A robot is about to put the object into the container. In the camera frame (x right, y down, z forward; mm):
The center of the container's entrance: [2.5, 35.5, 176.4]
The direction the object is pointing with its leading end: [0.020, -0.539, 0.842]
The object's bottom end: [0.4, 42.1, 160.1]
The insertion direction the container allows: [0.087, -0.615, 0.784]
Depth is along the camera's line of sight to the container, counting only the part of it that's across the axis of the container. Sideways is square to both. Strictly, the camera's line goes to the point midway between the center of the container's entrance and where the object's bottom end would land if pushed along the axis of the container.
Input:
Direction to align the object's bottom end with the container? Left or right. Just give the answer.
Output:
right
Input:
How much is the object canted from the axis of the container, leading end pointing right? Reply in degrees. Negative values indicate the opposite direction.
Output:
-3
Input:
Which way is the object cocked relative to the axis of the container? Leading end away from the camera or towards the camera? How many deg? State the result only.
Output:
away, 6°
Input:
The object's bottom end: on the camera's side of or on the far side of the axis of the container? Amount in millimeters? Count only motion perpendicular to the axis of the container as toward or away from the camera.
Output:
camera's side, 4.7 mm
